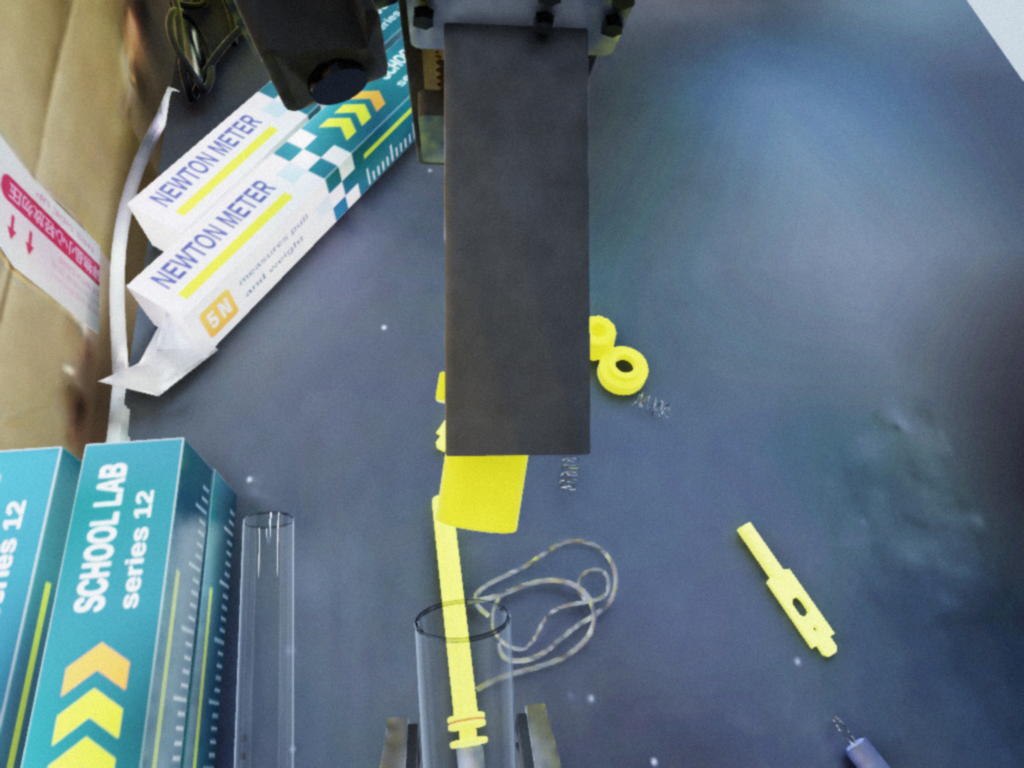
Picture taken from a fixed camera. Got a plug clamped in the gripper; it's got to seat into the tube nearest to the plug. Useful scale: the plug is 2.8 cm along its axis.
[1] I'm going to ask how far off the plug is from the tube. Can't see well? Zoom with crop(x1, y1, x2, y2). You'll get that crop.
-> crop(340, 400, 620, 680)
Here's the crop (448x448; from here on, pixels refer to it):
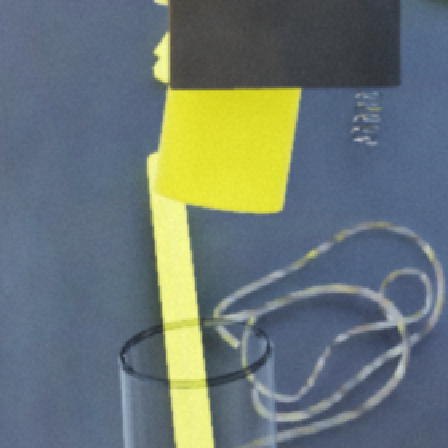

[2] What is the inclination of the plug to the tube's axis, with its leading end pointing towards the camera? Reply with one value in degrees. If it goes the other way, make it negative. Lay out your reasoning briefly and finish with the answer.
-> If it were straight, the plug would be seen about 74° from end-on
It's seen about 83° from end-on
Its back end leans 83 - 74 = 9° farther from the camera, so its leading end points closer to the camera
=> +9

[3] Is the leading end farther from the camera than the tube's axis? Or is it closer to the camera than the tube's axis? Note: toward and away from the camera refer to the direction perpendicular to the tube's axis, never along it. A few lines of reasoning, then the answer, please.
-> Leading end at (217, 201), tube at (195, 348)
Gap along the axis ≈ 17.8 mm
Pushed straight in, it lands at (224, 342)
Its miss has a component of 3.8 px farther from the camera
Scale that way ≈ 3.36 px/mm
Offset = 3.8 / 3.36 = 1.1 mm
=> Farther

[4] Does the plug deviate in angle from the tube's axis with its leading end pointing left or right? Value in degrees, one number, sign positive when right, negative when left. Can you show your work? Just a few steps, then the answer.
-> Leading end at (217, 201)
10 mm back along its center line: (229, 119)
If it were straight, that would be at (213, 120)
The difference has a component of 16.5 px right
At about 8.19 px/mm, that's 16.5 / 8.19 = 2.0 mm
Its back end leans asin(2.0 / 10) = 12° that way, so its leading end points left
=> -12

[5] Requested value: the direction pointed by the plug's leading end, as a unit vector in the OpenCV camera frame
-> [-0.15, 0.99, -0.09]
